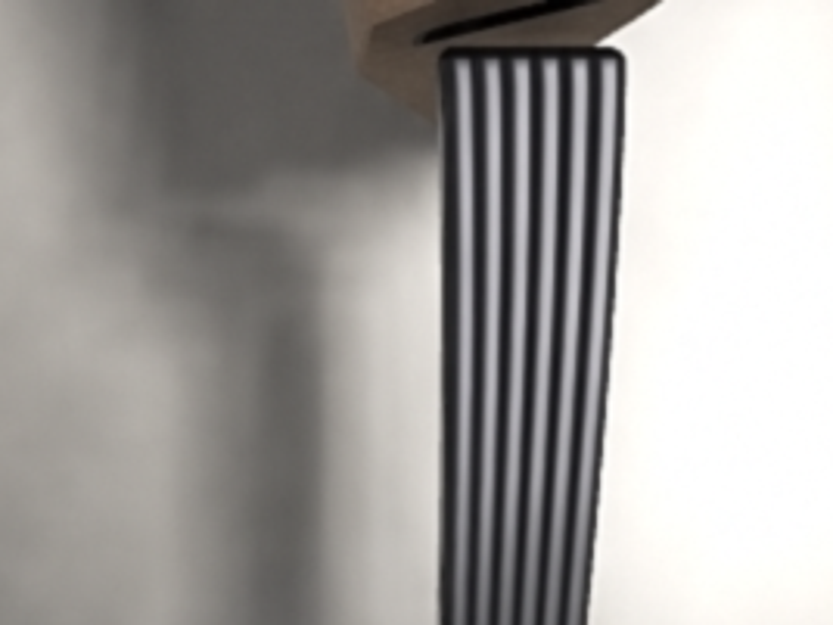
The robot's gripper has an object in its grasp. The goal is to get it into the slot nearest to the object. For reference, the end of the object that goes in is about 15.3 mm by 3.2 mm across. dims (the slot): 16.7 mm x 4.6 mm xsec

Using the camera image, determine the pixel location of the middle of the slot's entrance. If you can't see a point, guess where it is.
(525, 12)
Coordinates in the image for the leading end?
(532, 45)
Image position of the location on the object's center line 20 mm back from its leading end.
(521, 306)
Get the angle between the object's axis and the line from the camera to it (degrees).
79
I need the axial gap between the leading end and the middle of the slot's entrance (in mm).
2.6
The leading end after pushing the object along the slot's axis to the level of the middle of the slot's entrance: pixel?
(526, 11)
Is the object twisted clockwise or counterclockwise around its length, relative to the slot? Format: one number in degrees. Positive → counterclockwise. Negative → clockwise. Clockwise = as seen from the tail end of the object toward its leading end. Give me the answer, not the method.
-2
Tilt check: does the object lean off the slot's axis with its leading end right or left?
right
